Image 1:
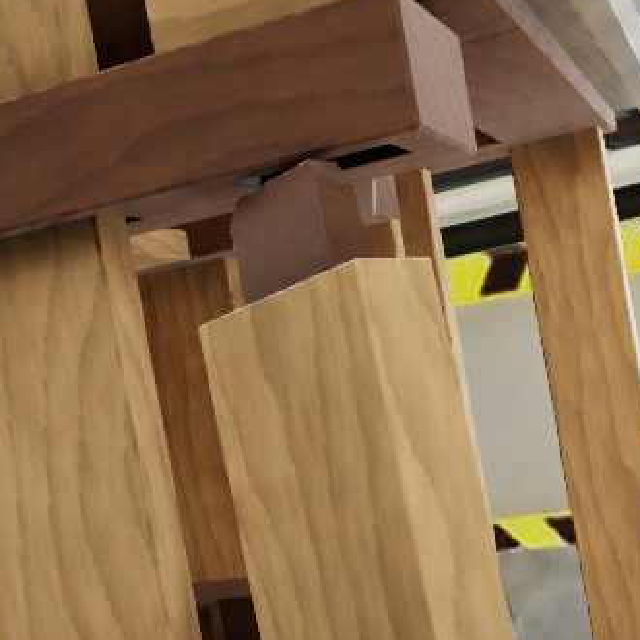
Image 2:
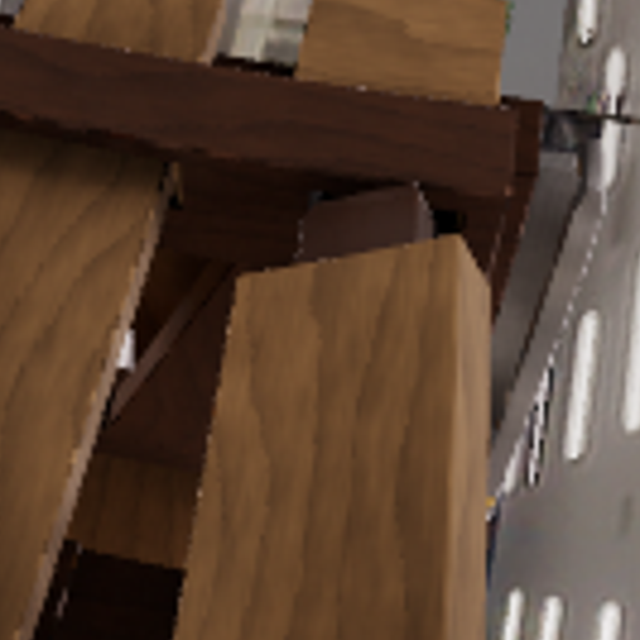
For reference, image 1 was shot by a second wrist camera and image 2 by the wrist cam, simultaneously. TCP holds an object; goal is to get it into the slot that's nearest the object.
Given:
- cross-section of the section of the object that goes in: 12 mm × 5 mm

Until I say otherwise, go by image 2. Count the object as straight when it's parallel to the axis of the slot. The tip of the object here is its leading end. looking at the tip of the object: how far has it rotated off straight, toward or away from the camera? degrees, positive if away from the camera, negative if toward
+5°
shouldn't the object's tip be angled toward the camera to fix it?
yes
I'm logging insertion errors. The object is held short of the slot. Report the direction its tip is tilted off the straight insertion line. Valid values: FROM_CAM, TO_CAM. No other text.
FROM_CAM
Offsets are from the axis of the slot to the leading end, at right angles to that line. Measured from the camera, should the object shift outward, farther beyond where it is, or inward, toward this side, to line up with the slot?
Outward
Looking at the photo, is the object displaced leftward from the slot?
Yes
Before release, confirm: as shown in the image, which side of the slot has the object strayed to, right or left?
Left
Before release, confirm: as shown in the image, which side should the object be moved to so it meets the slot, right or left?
Right
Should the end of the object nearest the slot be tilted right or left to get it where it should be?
right
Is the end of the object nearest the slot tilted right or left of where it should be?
left
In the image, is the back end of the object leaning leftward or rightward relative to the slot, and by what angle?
Rightward, 4°
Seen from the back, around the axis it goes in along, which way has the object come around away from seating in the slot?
Counterclockwise
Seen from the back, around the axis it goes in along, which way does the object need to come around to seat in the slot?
Clockwise
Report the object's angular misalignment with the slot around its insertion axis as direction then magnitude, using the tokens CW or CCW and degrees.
CCW 26
